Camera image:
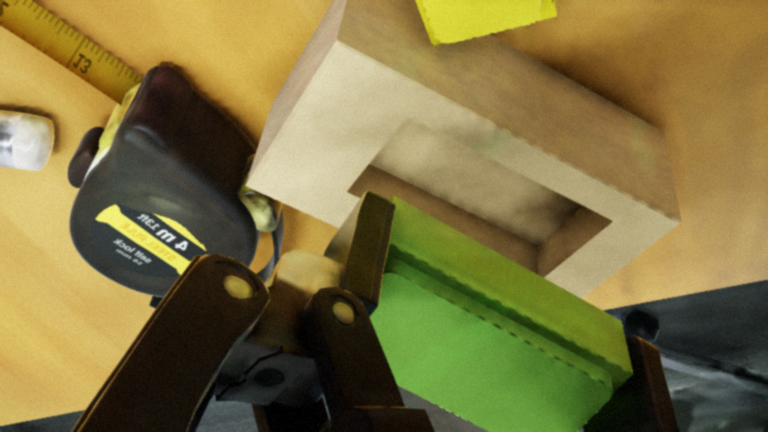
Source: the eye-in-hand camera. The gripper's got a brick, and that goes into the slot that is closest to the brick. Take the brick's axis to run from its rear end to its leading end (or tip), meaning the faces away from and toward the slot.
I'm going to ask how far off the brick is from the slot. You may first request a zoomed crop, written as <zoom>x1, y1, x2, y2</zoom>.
<zoom>310, 2, 740, 432</zoom>
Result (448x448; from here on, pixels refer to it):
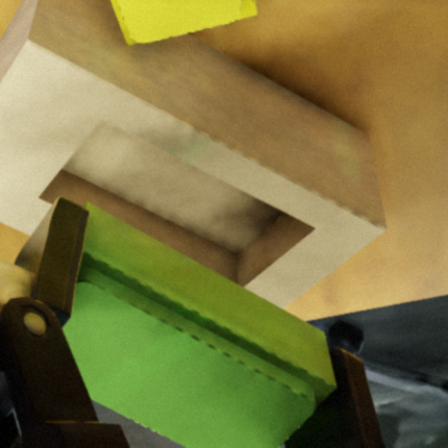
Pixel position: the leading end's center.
(170, 315)
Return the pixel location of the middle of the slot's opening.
(176, 213)
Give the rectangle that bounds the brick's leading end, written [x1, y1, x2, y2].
[19, 200, 324, 415]
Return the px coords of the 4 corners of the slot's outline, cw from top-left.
(100, 118), (315, 228), (239, 292), (38, 197)
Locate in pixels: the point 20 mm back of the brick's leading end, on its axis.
(169, 371)
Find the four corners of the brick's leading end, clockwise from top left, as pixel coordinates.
(85, 200), (324, 331), (244, 415), (19, 299)
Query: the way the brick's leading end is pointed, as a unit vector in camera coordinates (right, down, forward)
[0.11, -0.50, 0.86]
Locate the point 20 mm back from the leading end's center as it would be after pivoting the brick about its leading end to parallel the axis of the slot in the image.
(167, 388)
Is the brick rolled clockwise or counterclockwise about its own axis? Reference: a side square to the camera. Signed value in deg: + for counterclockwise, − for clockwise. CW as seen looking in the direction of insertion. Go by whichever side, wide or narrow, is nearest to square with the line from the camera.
-32
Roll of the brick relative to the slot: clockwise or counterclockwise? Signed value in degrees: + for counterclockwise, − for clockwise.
2
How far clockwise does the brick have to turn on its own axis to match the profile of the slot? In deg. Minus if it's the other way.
2
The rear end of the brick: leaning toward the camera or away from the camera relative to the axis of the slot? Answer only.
Toward
